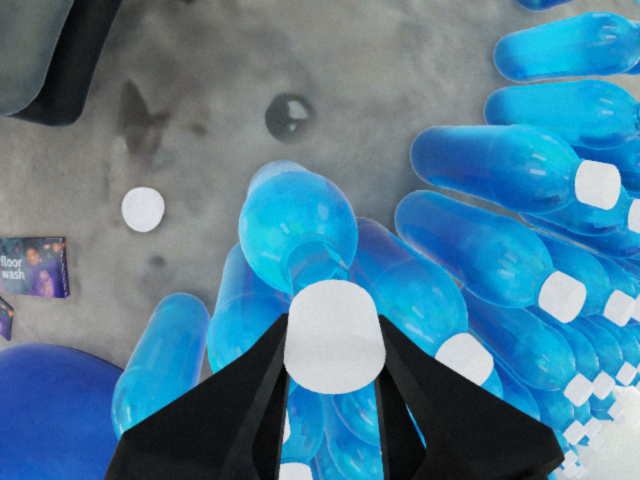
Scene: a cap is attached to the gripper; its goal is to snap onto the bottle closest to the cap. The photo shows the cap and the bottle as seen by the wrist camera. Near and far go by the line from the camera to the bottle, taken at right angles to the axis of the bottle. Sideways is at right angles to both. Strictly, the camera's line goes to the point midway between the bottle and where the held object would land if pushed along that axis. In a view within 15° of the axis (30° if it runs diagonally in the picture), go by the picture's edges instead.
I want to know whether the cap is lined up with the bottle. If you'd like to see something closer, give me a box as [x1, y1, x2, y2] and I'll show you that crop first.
[210, 200, 400, 390]
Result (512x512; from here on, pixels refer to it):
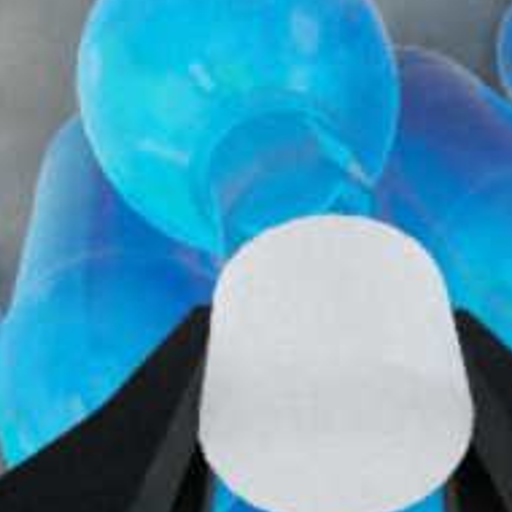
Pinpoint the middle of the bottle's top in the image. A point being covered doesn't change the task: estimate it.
[303, 235]
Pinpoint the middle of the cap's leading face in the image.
[330, 311]
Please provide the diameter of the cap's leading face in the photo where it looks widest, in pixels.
233 px
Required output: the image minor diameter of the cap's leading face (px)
178 px
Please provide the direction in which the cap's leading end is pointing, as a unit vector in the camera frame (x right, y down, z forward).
[0.00, -0.44, 0.90]
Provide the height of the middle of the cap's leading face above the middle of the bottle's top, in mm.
18.4 mm
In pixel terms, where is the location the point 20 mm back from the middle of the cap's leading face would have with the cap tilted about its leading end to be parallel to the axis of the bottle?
[369, 401]
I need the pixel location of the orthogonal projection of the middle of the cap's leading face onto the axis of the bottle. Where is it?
[330, 296]
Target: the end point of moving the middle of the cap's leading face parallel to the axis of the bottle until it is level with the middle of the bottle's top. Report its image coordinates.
[303, 249]
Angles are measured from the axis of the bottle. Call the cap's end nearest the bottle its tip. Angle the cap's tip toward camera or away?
away
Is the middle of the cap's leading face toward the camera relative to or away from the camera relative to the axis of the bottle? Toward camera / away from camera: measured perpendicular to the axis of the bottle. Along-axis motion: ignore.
Away
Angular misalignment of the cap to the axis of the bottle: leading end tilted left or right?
Right
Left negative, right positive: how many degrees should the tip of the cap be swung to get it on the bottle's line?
-13°
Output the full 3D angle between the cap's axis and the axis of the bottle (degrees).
14°
